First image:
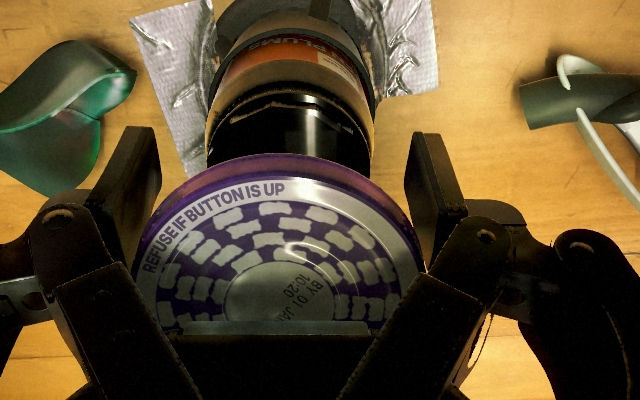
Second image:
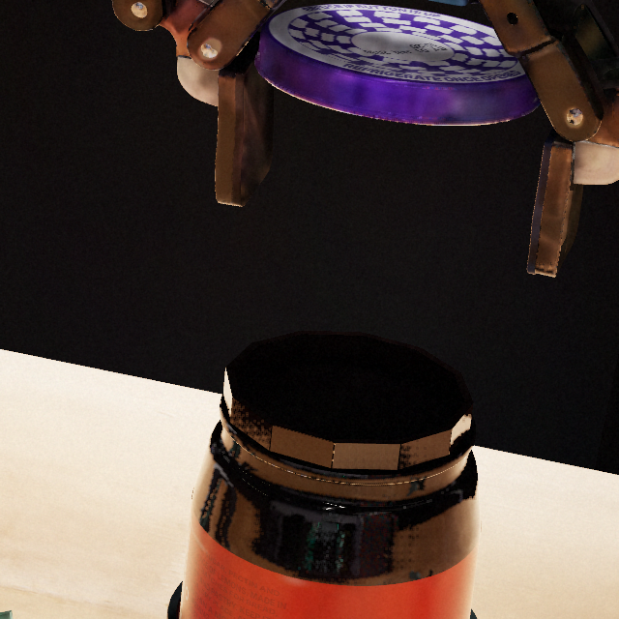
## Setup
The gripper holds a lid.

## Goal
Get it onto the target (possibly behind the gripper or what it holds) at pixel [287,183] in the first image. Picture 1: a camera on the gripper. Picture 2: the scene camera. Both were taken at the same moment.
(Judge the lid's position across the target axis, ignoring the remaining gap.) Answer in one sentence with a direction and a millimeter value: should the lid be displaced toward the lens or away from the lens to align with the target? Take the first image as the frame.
It should be displaced 12 mm away from the lens.
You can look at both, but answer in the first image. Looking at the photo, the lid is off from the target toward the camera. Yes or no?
Yes
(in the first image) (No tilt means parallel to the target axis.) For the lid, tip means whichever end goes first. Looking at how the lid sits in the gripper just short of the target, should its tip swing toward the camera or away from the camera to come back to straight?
Its tip should swing 4° toward the camera.
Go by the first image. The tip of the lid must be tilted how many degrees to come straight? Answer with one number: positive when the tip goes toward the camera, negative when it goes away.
+4°
